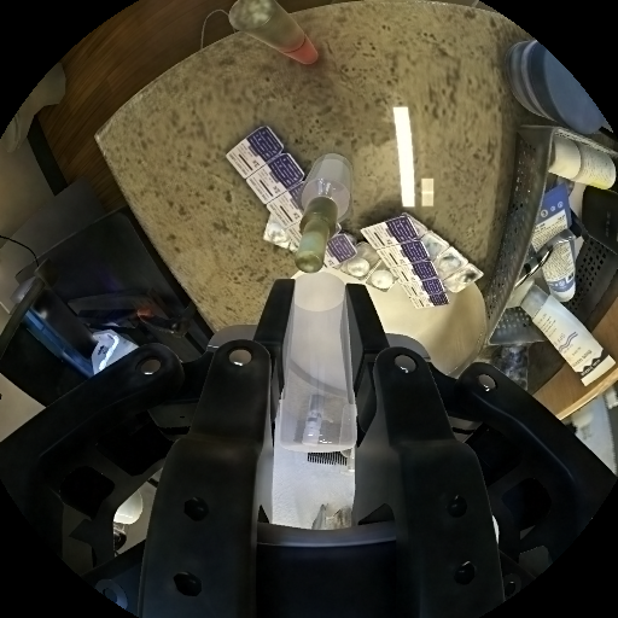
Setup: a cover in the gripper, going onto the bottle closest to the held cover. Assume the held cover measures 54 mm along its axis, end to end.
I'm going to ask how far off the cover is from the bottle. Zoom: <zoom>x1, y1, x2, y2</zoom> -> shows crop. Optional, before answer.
<zoom>190, 200, 420, 430</zoom>
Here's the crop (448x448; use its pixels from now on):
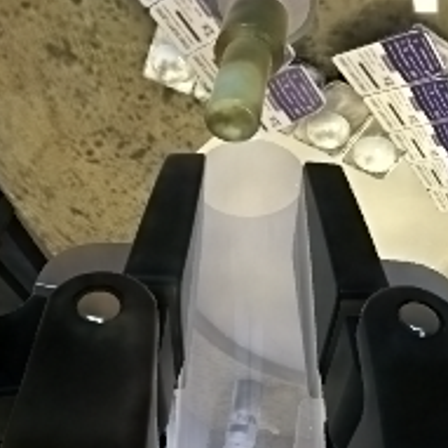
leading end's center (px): (249, 180)
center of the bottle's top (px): (231, 123)
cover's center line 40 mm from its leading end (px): (249, 385)
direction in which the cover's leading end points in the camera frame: [0.02, -0.76, 0.65]
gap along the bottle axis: 14.0 mm
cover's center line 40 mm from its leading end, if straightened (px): (208, 382)
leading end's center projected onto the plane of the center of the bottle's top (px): (258, 134)

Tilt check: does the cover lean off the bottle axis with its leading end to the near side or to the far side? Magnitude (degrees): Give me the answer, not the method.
far side, 1°

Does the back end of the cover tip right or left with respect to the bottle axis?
right

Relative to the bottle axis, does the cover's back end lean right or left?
right
